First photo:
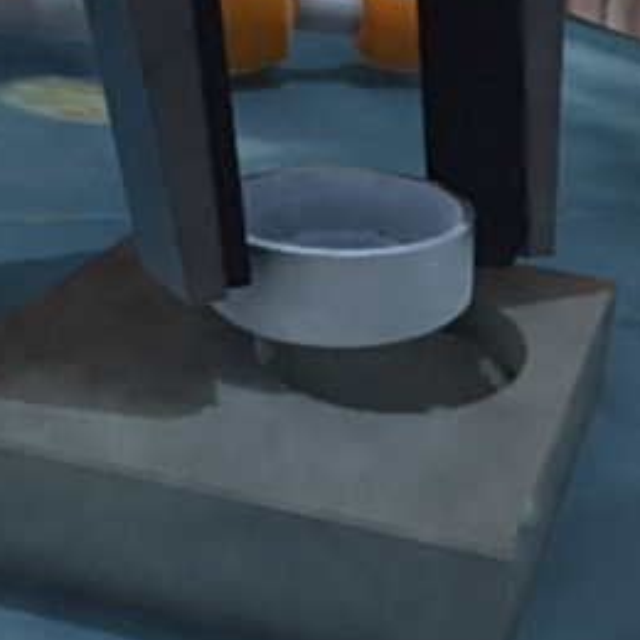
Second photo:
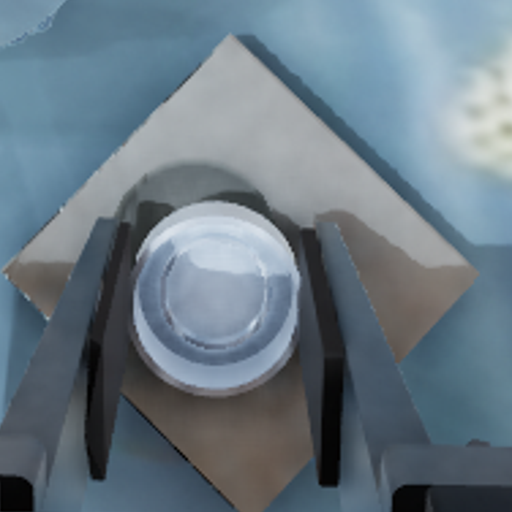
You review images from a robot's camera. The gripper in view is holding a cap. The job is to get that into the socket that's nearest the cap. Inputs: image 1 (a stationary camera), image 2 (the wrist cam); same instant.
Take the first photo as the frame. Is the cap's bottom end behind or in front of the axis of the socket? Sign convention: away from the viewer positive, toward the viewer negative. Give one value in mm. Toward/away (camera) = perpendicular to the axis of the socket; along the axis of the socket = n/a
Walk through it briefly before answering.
The first photo: leading end at [341, 293], socket at [394, 340]
The second photo: leading end at [215, 284], socket at [193, 245]
Let g be the gap along the axis, d the offset away from the first photo's camera, and s the offset to the right in the first photo
s ≈ -7.0 mm
In the first photo it looks 5.9 mm out along the axis: 0.87 g + 0.49 d + 0.01 s = 5.9
In the second photo it looks 7.1 mm out along the axis: 0.22 g + 0.92 d - 0.31 s = 7.1
Solving: g = 4.4 mm, d = 4.3 mm
So: 4.3
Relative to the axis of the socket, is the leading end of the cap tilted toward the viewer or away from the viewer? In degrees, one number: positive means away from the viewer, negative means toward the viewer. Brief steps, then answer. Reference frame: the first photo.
Leading end at [341, 293]
10 mm back along its center line: [340, 221]
If it were straight, that would be at [342, 223]
The difference has a component of 1.9 px away from the viewer
At about 3.1 px/mm, that's 1.9 / 3.1 = 0.6 mm
Its tail end leans asin(0.6 / 10) = 3° that way, so its leading end points toward the viewer
So: -3
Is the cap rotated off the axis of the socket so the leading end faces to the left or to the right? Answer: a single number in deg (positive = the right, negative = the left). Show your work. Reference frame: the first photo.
Leading end at [341, 293]
10 mm back along its center line: [340, 221]
If it were straight, that would be at [342, 223]
The difference has a component of 1.5 px to the left
At about 7.98 px/mm, that's 1.5 / 7.98 = 0.2 mm
Its tail end leans asin(0.2 / 10) = 1° that way, so its leading end points to the right
So: 1
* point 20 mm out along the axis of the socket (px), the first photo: [399, 198]
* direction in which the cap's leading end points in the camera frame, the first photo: [-0.09, 0.88, 0.47]
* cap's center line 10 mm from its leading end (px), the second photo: [215, 302]
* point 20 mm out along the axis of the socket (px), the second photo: [190, 270]
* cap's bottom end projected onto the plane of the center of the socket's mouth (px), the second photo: [215, 278]
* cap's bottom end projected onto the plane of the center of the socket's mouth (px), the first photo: [341, 323]
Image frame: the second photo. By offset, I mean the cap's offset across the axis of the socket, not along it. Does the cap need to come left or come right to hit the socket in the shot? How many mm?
Left, 4.7 mm
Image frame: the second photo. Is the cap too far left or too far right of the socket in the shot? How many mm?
Right, 4.7 mm
